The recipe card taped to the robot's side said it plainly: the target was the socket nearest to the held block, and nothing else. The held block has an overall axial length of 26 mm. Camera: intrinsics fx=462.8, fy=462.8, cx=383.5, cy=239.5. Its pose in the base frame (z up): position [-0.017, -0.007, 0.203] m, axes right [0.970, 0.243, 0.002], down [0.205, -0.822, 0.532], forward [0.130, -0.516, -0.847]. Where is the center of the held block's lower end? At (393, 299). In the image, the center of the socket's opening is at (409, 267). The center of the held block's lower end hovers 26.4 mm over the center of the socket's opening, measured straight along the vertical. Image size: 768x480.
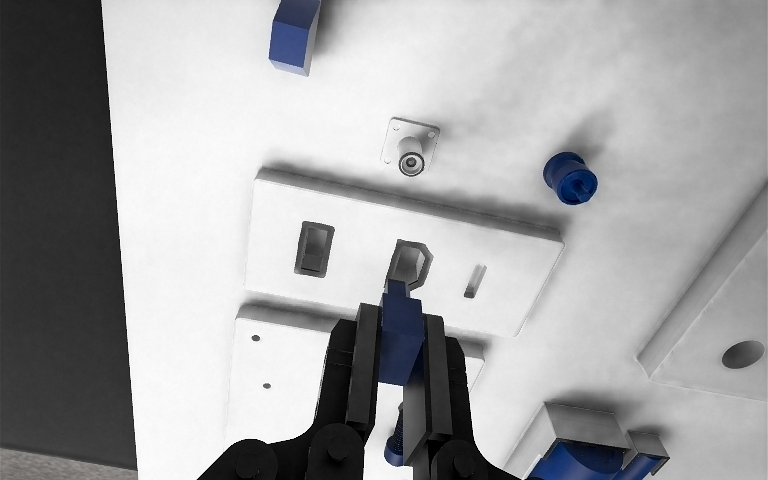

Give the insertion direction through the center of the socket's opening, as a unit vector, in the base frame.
[0.00, 0.00, -1.00]
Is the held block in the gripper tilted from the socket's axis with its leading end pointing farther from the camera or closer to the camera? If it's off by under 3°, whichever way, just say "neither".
neither
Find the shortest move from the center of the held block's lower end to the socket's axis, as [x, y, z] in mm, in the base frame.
[7.9, -4.3, 0.0]
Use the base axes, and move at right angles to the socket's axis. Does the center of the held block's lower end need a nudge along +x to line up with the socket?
Yes
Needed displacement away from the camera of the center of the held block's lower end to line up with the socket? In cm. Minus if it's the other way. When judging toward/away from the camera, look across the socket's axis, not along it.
0.6
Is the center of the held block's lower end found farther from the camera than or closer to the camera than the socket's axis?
Closer
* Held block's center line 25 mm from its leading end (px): (394, 356)
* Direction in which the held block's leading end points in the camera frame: [0.01, -0.55, 0.84]
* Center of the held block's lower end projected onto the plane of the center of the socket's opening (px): (392, 254)
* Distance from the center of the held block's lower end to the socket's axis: 0.9 cm
